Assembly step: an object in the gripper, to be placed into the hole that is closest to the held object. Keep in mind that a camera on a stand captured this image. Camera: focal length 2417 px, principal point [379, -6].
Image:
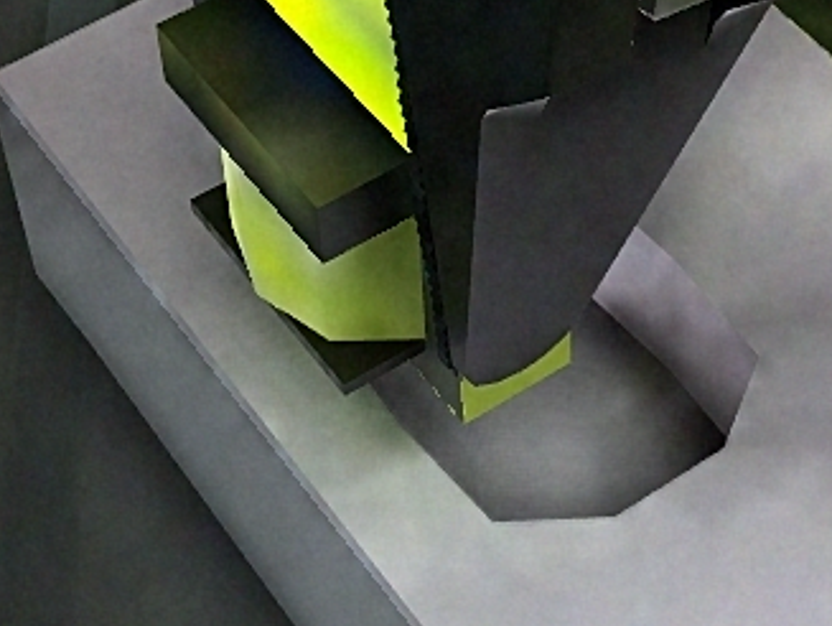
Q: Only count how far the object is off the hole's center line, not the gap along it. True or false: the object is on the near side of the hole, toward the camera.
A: False

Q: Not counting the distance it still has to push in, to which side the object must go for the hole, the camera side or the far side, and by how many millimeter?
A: To the camera side, 3 mm.

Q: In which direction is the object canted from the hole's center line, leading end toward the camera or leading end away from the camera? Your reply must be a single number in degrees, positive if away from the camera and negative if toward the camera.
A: -1.1

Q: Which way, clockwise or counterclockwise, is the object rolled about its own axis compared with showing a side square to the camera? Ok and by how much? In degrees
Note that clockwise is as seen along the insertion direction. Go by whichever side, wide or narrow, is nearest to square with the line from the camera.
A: 30.9° counterclockwise
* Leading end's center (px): [399, 260]
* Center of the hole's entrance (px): [538, 338]
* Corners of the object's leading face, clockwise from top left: [243, 167], [343, 116], [570, 362], [464, 424]
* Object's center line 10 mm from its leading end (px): [392, 148]
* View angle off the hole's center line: 36.9°
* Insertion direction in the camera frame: [0.06, 0.71, 0.70]
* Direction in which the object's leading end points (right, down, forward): [0.05, 0.72, 0.69]
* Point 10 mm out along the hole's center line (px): [535, 232]
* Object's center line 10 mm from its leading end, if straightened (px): [390, 151]
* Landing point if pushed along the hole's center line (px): [403, 300]
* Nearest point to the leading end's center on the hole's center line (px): [537, 298]
